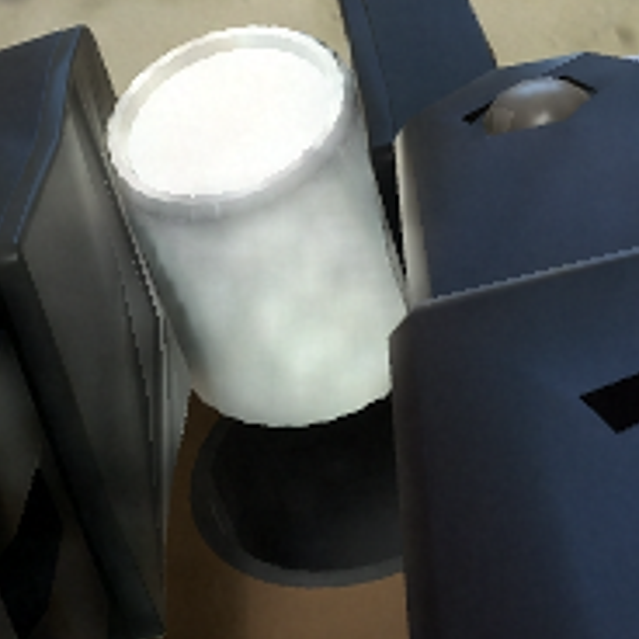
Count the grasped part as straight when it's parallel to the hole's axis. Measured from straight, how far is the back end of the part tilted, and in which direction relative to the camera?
12°, toward the camera
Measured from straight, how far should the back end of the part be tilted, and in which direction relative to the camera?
12°, away from the camera
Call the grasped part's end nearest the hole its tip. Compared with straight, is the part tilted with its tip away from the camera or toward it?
It's tilted with its tip away from the camera.
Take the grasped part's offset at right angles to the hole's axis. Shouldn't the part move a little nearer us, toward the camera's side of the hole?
Yes
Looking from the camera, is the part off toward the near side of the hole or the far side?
Far side
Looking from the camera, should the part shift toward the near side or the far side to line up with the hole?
Near side
